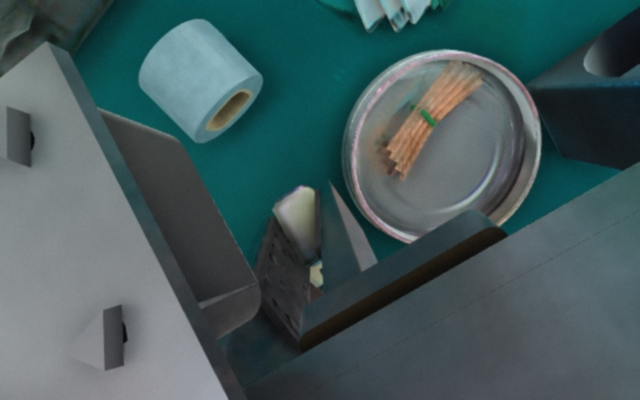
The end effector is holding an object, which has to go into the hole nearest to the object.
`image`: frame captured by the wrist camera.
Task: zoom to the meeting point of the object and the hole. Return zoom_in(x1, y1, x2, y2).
zoom_in(160, 50, 390, 280)
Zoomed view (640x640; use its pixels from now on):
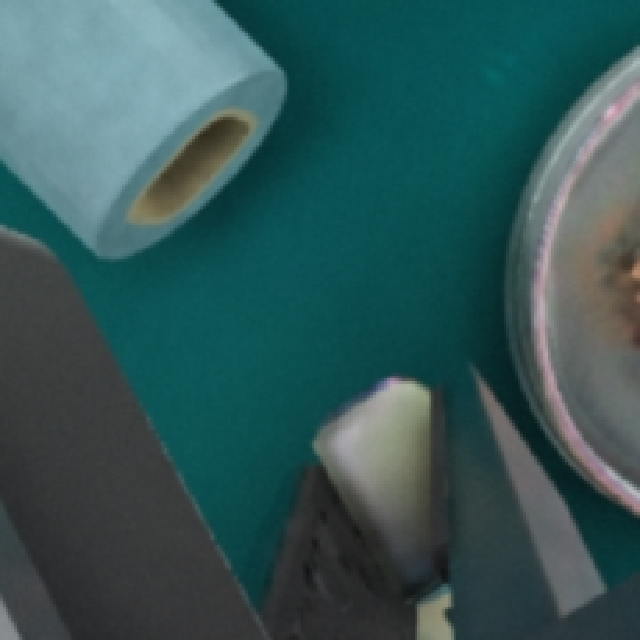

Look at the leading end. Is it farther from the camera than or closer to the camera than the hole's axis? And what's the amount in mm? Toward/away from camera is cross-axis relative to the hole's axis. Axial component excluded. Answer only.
1.8 mm farther

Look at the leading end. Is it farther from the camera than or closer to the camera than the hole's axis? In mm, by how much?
1.8 mm farther

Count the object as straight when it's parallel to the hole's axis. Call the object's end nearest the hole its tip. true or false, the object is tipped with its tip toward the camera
false

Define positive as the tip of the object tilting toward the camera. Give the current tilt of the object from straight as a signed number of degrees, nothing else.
-14

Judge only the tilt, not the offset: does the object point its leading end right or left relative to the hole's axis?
Right

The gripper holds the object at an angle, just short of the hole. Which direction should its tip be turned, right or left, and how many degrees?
Left, 14 degrees
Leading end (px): [365, 404]
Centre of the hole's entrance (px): [194, 168]
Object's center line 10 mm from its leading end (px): [404, 470]
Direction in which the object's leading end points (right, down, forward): [-0.50, -0.84, 0.22]
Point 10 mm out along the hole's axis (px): [251, 224]
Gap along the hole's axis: 36.1 mm
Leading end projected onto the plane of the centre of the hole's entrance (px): [164, 203]
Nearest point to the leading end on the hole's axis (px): [398, 371]
